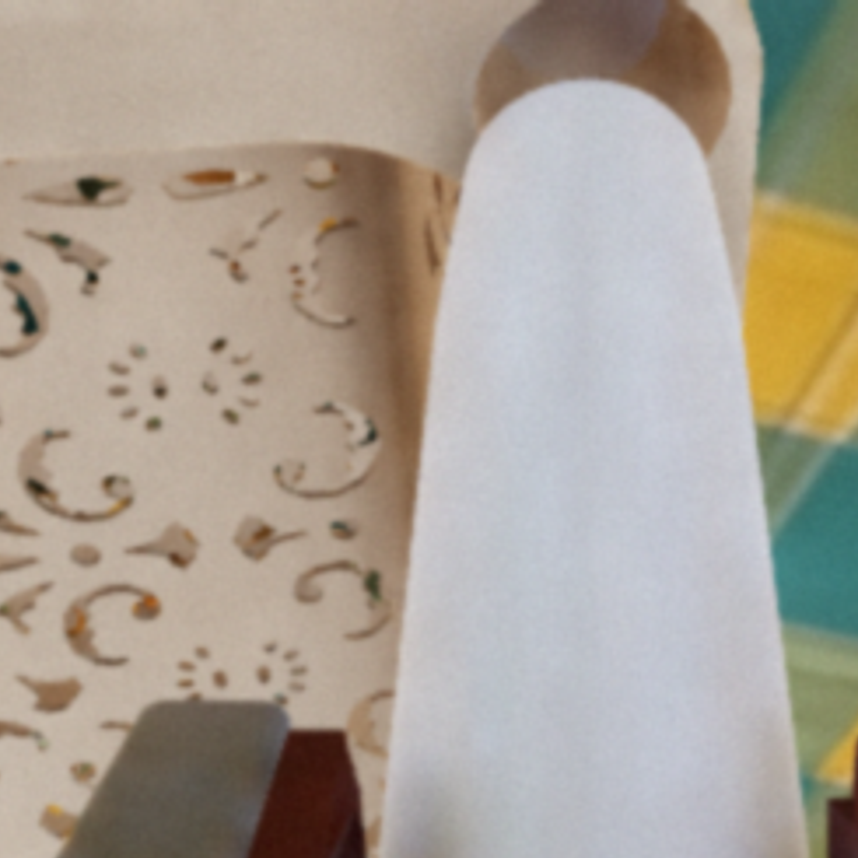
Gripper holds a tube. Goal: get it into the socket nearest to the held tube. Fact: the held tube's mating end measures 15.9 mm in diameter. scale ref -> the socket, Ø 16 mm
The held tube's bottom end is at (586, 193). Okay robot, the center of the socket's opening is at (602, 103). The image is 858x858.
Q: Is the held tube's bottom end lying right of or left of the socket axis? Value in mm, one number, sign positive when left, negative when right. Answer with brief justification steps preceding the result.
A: Leading end at (586, 193), socket at (602, 103)
Gap along the axis ≈ 6.1 mm
Pushed straight in, it lands at (575, 136)
Its miss has a component of 32.9 px left
Scale that way ≈ 15.86 px/mm
Offset = 32.9 / 15.86 = 2.1 mm
=> 2.1

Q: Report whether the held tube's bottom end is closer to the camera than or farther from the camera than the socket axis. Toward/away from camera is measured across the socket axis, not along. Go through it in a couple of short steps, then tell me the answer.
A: Leading end at (586, 193), socket at (602, 103)
Gap along the axis ≈ 6.1 mm
Pushed straight in, it lands at (575, 136)
Its miss has a component of 26.3 px farther from the camera
Scale that way ≈ 13.64 px/mm
Offset = 26.3 / 13.64 = 1.9 mm
=> farther

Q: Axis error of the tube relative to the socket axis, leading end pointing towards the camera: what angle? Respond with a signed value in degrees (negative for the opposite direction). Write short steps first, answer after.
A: Leading end at (586, 193)
50 mm back along its center line: (591, 749)
If it were straight, that would be at (711, 845)
The difference has a component of 103.5 px closer to the camera
At about 13.63 px/mm, that's 103.5 / 13.63 = 7.6 mm
Its back end leans asin(7.6 / 50) = 9° that way, so its leading end points farther from the camera
=> -9

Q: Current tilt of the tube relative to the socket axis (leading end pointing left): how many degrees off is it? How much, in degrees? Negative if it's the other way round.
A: -5
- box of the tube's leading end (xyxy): [462, 75, 709, 301]
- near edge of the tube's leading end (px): (564, 77)
